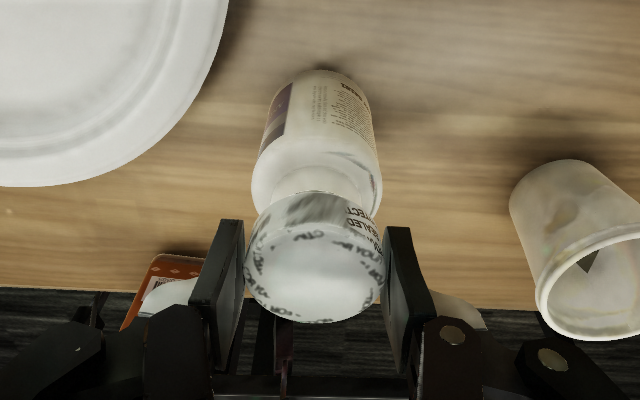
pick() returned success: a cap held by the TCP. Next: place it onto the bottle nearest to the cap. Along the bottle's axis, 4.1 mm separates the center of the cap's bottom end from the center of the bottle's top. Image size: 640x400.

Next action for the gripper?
It's lined up and straight, so slide it straight on.
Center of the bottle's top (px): (315, 231)
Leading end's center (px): (315, 240)
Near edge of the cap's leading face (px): (317, 188)
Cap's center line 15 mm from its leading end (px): (313, 276)
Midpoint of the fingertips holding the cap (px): (315, 245)
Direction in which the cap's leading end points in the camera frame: [0.02, -0.59, 0.80]
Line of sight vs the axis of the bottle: 40°
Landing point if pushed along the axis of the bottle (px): (315, 231)
